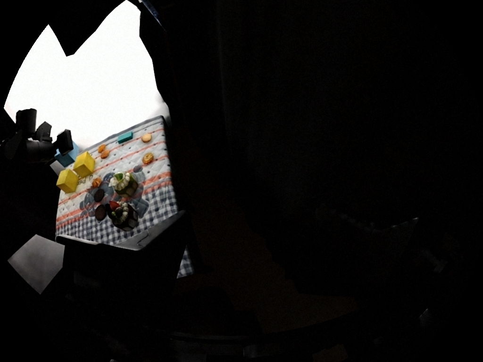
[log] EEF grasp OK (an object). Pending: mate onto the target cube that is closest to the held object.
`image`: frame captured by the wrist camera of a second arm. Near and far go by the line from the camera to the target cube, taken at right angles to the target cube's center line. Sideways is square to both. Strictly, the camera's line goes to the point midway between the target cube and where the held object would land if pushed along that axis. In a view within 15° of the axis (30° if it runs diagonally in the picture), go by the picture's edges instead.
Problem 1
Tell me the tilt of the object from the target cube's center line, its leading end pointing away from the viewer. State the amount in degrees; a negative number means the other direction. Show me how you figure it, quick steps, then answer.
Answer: If it were straight, the object would be seen about 65° from end-on
It's seen about 64° from end-on
Its back end leans 65 - 64 = 1° toward the viewer, so its leading end points away from the viewer
Answer: 1
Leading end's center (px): (71, 157)
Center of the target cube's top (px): (79, 160)
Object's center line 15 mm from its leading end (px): (69, 155)
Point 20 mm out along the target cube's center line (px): (76, 156)
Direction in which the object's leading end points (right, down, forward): [-0.03, 0.49, 0.87]
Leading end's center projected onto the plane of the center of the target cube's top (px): (77, 163)
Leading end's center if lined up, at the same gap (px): (74, 154)
